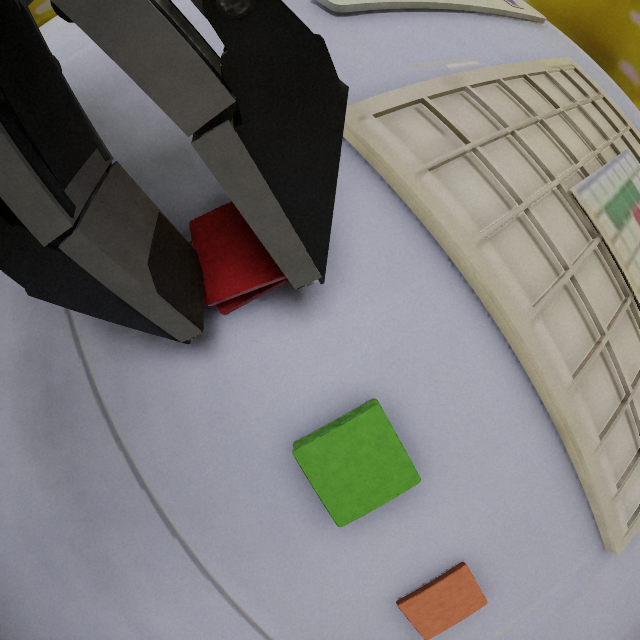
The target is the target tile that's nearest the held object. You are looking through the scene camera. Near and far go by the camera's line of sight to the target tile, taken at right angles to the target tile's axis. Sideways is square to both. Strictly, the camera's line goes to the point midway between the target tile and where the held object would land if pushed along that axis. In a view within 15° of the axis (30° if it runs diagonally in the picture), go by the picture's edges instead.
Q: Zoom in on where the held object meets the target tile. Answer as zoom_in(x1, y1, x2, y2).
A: zoom_in(150, 200, 350, 400)
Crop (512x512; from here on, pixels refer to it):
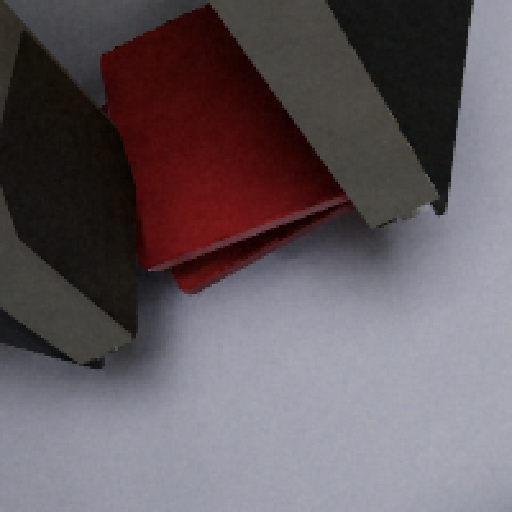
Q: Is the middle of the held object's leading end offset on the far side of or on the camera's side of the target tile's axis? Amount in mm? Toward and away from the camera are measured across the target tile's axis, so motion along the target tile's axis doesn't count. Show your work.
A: Bottom at (231, 119), target tile at (235, 141)
Gap along the axis ≈ 6.3 mm
Pushed straight on, it lands at (242, 142)
Its miss has a component of 4.5 px towards the camera
Scale that way ≈ 7.98 px/mm
Offset = 4.5 / 7.98 = 0.6 mm
=> Camera's side, 0.6 mm
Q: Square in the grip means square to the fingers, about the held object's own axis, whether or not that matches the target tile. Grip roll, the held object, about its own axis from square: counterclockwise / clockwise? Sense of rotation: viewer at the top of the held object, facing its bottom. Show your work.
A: Across its bottom, its midline runs from (129, 163) to (343, 74)
Square in the fingers, that would run from (132, 173) to (340, 64)
So it's rolled about 5° clockwise
=> Clockwise
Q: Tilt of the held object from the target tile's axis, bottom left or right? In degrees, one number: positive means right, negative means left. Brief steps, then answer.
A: Bottom at (231, 119)
10 mm back along its center line: (187, 91)
If it were straight, that would be at (210, 77)
The difference has a component of 27.5 px left
At about 10.67 px/mm, that's 27.5 / 10.67 = 2.6 mm
Its top leans asin(2.6 / 10) = 15° that way, so its bottom points right
=> 15
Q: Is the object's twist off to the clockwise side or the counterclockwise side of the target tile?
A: clockwise
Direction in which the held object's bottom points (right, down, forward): [0.19, 0.06, 0.98]
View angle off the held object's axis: 30 degrees
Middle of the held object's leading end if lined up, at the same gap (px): (223, 118)
